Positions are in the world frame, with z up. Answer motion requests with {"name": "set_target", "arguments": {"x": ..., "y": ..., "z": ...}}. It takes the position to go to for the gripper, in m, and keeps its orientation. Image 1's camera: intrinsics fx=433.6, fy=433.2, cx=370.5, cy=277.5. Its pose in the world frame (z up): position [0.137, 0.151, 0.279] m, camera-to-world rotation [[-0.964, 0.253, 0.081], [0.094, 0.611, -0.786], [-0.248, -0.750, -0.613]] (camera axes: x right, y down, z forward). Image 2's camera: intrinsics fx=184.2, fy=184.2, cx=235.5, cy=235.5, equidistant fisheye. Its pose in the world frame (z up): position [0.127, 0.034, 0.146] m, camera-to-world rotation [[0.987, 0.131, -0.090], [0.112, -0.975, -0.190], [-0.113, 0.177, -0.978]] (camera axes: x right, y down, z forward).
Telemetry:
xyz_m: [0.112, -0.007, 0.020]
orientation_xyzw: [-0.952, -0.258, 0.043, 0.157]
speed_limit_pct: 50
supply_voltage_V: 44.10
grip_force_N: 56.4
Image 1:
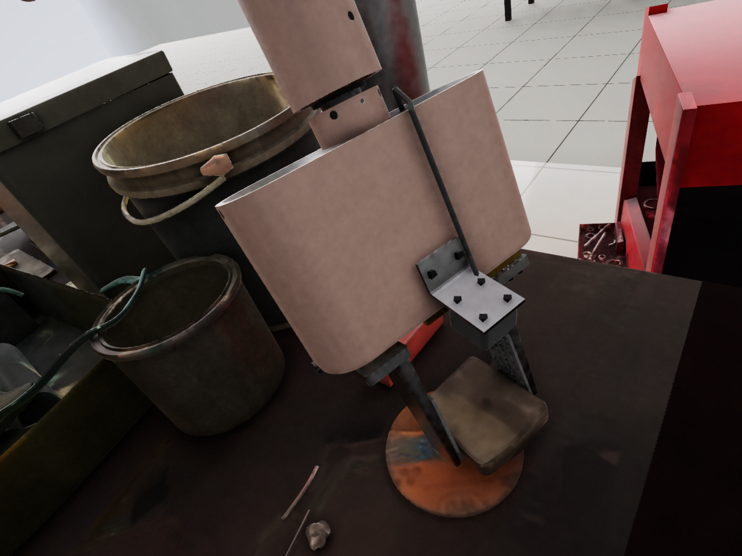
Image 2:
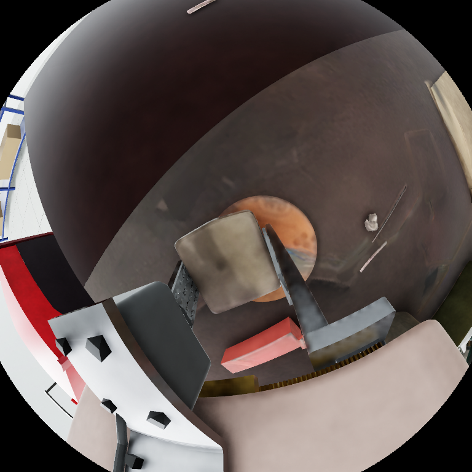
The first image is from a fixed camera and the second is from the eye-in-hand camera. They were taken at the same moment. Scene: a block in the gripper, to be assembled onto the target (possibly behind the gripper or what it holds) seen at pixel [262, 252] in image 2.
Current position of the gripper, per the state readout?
[0.112, -0.007, 0.020]

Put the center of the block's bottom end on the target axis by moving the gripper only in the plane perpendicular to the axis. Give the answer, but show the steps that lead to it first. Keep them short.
Now at [0.112, -0.007, 0.020]
Move by [0.024, 0.004, 0.000]
x: 0.112 + 0.024 = 0.136
y: -0.007 + 0.004 = -0.003
z: 0.020 + 0.000 = 0.020
Final answer: {"name": "set_target", "arguments": {"x": 0.136, "y": -0.003, "z": 0.020}}

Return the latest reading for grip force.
56.4 N

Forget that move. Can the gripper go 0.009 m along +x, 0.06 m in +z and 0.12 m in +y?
{"name": "set_target", "arguments": {"x": 0.121, "y": 0.113, "z": 0.080}}
